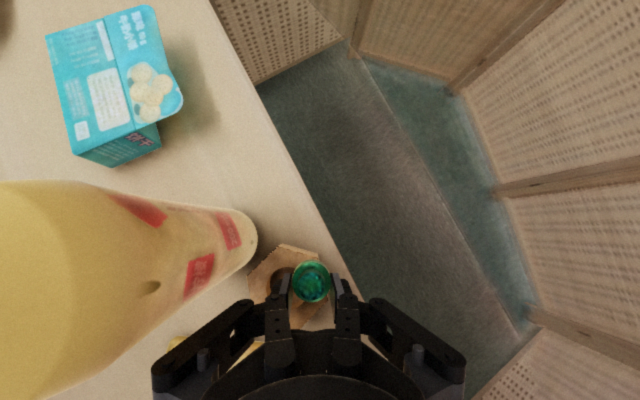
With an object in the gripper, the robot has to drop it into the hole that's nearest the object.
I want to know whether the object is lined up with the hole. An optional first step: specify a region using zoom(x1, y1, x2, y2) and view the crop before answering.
zoom(230, 200, 370, 340)
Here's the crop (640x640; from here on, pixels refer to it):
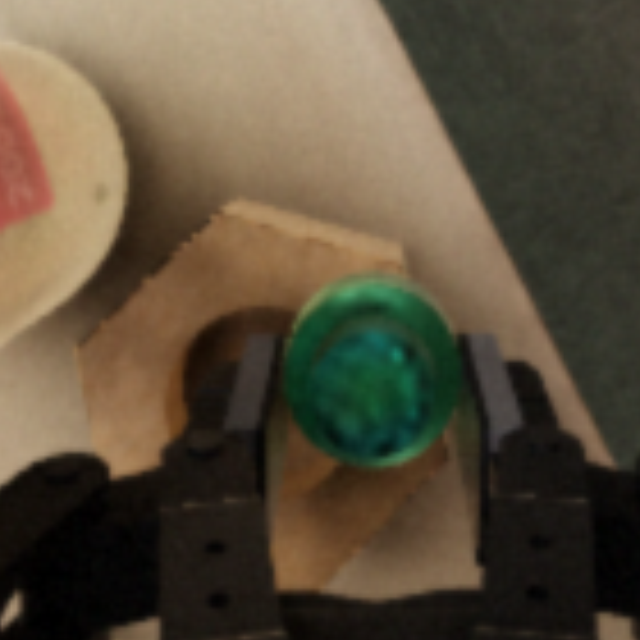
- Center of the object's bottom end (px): (372, 355)
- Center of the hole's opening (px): (261, 404)
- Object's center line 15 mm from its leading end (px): (372, 375)
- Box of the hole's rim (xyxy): [164, 306, 356, 504]
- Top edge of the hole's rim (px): (262, 306)
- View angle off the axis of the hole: 15.9 degrees

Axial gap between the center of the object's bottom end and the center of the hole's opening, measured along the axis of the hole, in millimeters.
Can't tell exactly at this size: roughly 0 to 11 mm. A closer look would settle it.
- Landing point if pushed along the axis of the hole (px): (372, 352)
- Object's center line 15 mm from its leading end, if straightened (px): (371, 374)

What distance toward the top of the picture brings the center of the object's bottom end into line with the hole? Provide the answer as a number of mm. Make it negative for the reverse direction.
-9

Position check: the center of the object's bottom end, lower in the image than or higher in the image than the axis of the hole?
Higher

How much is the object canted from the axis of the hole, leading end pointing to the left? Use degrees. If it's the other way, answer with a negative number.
0.7

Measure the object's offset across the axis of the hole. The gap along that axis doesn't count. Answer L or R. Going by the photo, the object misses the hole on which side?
R

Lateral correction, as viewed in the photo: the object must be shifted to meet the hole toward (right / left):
Left
